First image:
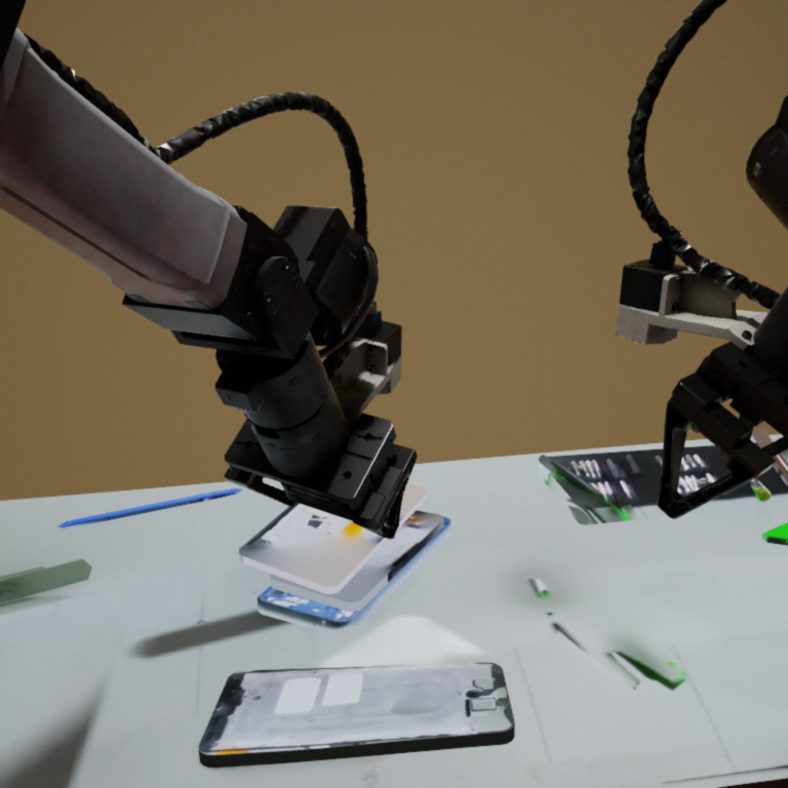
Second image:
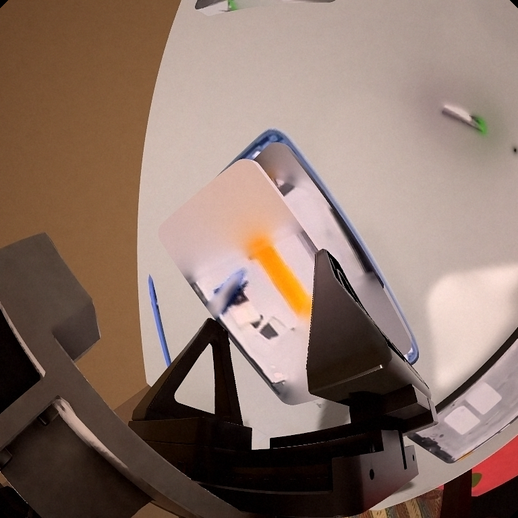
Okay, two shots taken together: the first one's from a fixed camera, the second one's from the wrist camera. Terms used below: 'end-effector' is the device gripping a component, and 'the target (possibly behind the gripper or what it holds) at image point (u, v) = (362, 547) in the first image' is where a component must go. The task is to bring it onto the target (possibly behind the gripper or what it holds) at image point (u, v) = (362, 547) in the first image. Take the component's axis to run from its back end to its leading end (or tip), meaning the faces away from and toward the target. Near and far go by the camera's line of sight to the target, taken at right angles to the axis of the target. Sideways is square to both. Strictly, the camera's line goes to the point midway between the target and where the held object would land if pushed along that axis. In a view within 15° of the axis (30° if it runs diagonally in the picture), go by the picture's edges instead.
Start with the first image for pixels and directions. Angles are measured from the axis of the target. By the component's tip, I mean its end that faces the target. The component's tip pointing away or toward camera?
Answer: away
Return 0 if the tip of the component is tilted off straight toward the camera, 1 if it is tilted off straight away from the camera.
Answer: 1
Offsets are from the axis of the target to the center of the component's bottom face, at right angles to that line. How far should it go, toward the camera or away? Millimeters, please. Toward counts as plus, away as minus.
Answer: +8.3 mm
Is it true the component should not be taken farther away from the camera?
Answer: Yes
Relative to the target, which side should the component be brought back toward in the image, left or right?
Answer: Right
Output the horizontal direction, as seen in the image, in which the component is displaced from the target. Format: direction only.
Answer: left
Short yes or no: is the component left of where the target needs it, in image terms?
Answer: Yes
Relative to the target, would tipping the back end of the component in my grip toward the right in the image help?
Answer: No
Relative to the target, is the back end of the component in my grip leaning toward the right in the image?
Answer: Yes
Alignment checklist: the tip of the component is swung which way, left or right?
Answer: left
